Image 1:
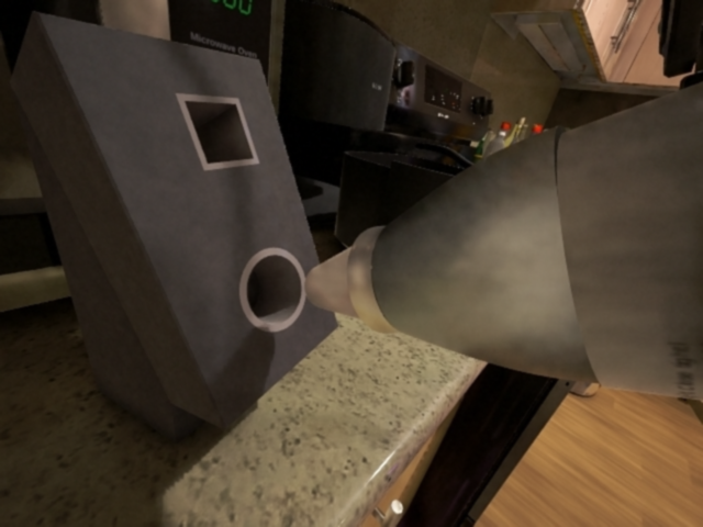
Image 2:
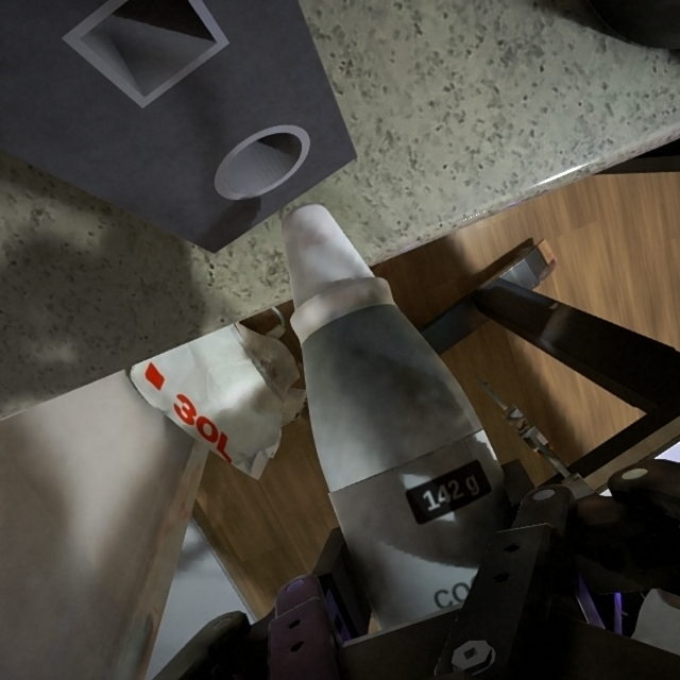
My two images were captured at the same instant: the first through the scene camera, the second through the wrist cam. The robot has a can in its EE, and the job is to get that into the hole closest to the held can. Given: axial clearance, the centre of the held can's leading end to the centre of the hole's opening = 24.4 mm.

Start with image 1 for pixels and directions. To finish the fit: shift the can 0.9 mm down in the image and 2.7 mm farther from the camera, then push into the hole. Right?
Not yet. That move goes the wrong way. Tilt the can's tail end 4° down in the image and 10° farther from the camera, pivoting on its leading end. Move the can 0.9 mm down in the image and 2.7 mm closer to the camera. Then guide it straight in.
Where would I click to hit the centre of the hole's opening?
[276, 289]
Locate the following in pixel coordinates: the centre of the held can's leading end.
[318, 287]
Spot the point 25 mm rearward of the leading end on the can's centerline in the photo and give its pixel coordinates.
[358, 282]
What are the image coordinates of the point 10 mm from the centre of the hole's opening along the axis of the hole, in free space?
[290, 289]
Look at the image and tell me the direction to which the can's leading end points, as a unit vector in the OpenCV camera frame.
[-0.70, 0.13, 0.71]
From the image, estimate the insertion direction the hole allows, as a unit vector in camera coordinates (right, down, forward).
[-0.81, 0.05, 0.59]
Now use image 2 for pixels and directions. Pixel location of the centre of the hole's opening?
[263, 165]
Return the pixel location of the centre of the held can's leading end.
[302, 214]
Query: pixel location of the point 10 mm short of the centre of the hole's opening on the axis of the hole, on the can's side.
[276, 186]
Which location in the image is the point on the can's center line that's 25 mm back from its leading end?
[326, 272]
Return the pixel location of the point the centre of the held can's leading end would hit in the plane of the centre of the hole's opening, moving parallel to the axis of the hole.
[270, 161]
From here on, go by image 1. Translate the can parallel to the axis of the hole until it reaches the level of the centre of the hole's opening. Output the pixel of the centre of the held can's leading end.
[281, 287]
